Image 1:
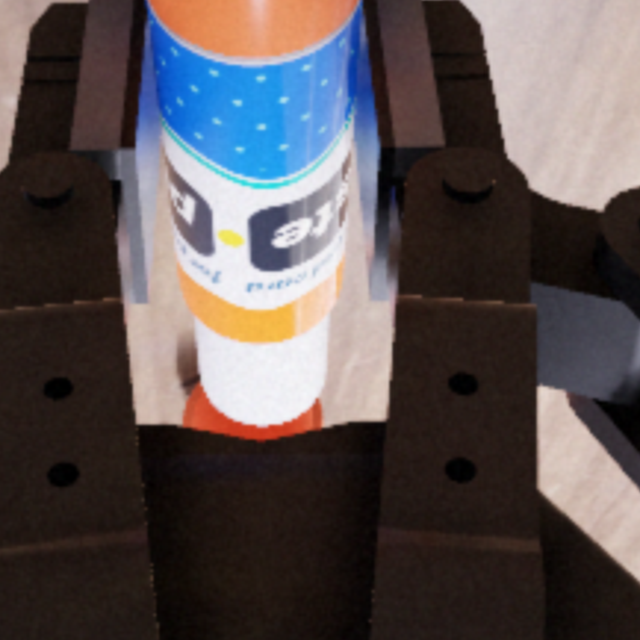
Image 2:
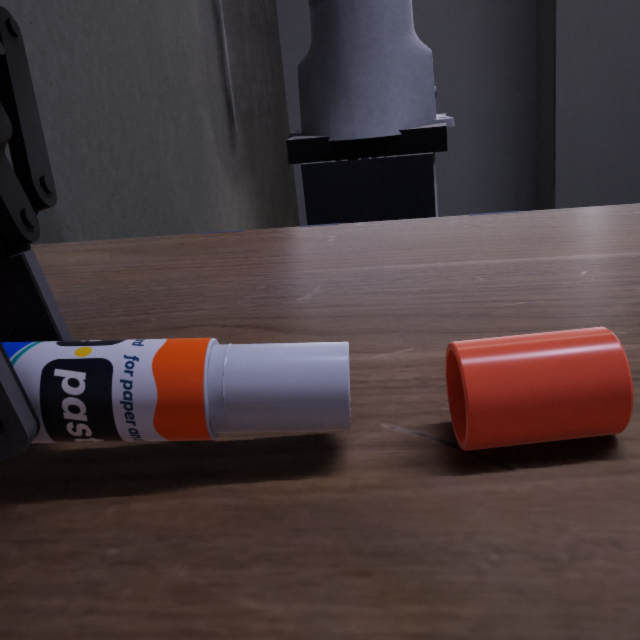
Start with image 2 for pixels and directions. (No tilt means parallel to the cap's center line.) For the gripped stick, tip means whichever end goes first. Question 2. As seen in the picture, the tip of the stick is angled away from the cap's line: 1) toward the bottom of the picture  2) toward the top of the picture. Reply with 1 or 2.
1
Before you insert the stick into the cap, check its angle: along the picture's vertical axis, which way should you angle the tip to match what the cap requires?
Up
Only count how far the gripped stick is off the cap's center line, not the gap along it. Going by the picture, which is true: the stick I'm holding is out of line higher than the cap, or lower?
higher
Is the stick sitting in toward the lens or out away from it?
out
